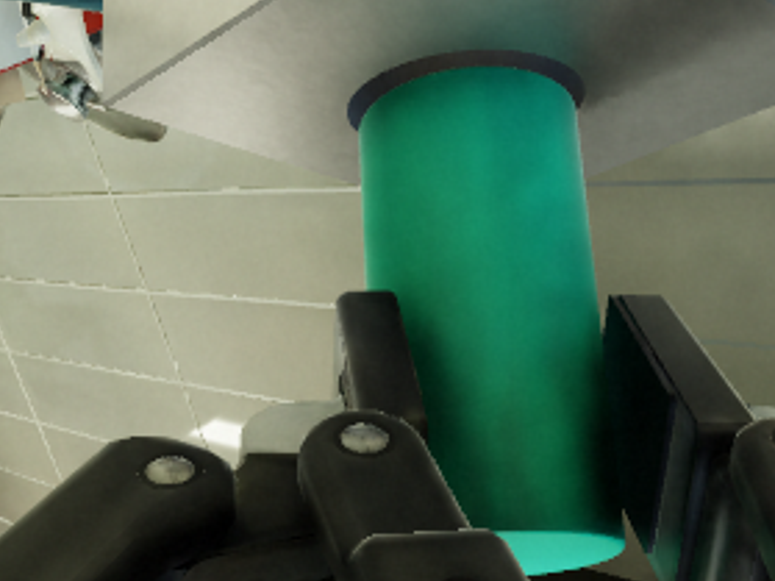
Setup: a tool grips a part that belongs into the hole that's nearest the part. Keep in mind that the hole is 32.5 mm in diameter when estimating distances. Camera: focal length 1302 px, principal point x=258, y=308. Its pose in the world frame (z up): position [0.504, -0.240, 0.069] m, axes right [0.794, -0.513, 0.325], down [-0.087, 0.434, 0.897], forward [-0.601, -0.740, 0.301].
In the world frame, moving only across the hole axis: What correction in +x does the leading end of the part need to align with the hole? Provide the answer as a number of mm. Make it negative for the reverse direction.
1.0

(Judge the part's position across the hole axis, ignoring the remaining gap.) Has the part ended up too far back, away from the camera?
Yes

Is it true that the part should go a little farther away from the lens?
No

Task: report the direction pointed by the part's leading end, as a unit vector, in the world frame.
[-0.16, -0.67, -0.73]

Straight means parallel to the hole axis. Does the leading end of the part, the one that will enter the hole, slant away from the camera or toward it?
away

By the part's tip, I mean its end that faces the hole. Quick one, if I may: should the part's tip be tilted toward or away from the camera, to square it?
Toward

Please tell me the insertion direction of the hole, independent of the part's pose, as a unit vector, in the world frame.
[-0.11, -0.62, -0.78]

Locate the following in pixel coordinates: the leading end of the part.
x=465, y=121

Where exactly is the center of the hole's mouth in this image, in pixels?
x=464, y=105

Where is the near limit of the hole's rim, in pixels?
x=460, y=50

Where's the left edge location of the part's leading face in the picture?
x=358, y=132

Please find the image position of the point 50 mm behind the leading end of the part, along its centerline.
x=496, y=468

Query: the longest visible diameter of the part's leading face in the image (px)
218 px

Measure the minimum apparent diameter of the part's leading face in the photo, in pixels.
105 px

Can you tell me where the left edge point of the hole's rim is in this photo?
x=347, y=117

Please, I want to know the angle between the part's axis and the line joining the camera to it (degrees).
60.8°

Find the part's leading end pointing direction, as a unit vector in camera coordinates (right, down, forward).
[-0.02, -0.93, 0.37]

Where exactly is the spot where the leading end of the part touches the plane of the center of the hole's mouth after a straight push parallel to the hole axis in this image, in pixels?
x=464, y=112
